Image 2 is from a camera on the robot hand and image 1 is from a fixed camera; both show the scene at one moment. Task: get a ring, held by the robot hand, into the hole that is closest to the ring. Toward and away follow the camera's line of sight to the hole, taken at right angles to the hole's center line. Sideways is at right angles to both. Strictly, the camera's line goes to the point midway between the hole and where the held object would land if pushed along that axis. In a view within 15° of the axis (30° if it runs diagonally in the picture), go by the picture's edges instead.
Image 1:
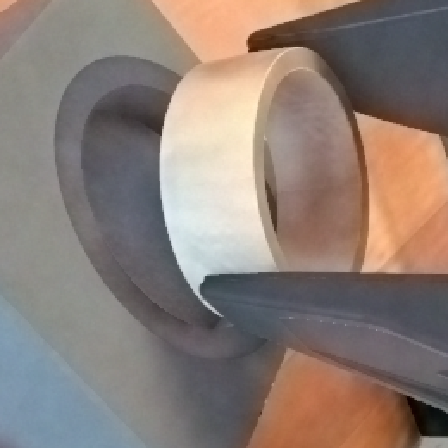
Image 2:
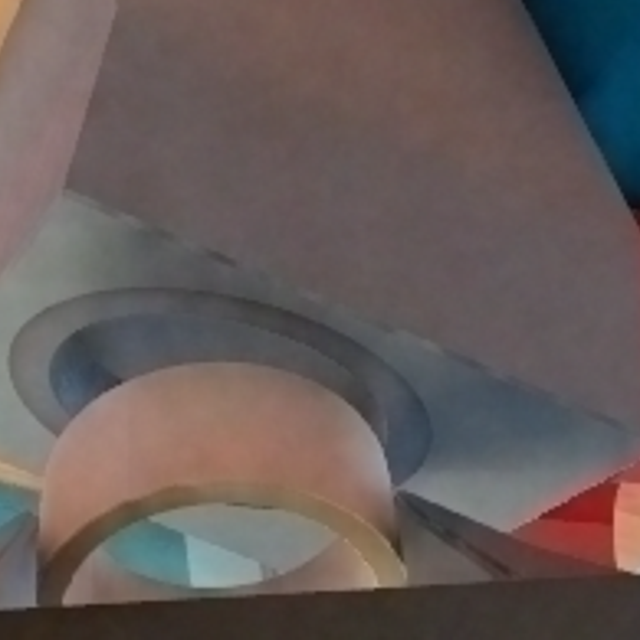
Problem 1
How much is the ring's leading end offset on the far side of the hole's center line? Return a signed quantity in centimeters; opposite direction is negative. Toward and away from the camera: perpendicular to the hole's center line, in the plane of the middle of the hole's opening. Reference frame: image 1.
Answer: -0.07
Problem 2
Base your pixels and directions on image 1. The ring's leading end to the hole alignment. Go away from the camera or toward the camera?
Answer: away
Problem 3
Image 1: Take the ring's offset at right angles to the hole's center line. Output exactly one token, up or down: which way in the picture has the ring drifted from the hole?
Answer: down
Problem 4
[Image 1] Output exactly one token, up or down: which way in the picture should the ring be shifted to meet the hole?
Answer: up
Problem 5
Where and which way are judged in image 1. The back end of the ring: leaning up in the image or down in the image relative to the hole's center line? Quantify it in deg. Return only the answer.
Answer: down, 19°
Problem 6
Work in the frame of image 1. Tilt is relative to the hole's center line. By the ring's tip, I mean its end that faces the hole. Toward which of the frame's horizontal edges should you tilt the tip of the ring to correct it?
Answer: Toward the bottom edge
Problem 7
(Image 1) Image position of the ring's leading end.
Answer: [227, 191]
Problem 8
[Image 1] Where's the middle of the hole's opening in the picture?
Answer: [180, 204]
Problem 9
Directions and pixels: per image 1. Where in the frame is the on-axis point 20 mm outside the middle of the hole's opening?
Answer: [275, 151]
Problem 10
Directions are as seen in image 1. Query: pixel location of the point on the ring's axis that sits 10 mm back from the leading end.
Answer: [286, 184]
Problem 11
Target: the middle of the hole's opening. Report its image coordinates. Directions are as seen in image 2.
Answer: [214, 408]
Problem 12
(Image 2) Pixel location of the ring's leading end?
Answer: [215, 489]
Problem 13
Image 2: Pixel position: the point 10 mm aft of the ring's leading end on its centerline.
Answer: [219, 571]
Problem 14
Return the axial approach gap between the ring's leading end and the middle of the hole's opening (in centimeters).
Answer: 0.95 cm
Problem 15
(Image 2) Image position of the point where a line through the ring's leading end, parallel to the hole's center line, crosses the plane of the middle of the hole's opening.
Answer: [228, 408]
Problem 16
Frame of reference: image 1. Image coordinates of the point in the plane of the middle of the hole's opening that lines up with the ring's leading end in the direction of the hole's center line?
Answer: [183, 215]
